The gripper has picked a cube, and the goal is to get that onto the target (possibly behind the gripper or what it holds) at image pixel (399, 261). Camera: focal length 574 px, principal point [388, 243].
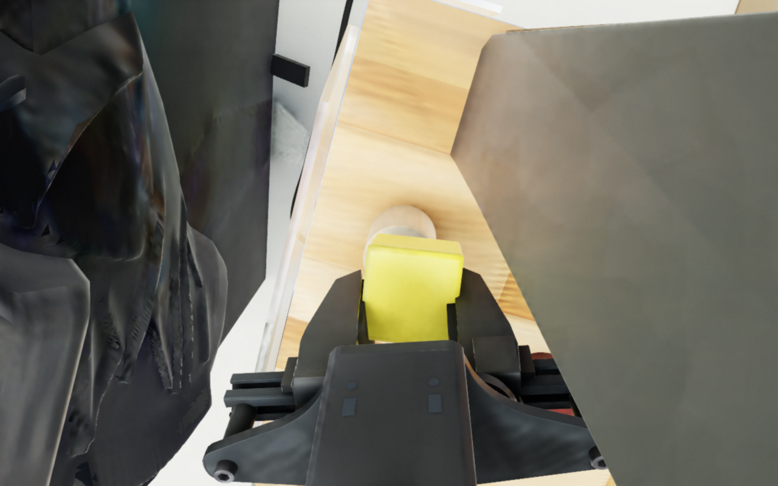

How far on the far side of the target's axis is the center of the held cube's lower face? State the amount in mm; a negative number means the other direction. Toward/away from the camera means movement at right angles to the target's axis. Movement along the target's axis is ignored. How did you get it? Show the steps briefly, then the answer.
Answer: Leading end at [413, 278], target at [399, 261]
Gap along the axis ≈ 20.3 mm
Pushed straight on, it lands at [414, 258]
Its miss has a component of 4.2 px nearer to the camera
Scale that way ≈ 2.43 px/mm
Offset = 4.2 / 2.43 = 1.7 mm
Final answer: -1.7
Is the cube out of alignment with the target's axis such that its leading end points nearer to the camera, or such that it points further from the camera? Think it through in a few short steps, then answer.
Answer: If it were straight, the cube would be seen about 23° from end-on
It's seen about 13° from end-on
Its back end leans 23 - 13 = 10° nearer to the camera, so its leading end points further from the camera
Final answer: Further
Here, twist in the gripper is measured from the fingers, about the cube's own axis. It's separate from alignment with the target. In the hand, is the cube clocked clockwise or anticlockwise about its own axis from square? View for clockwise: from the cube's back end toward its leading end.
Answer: Clockwise
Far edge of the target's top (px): [397, 295]
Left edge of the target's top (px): [362, 257]
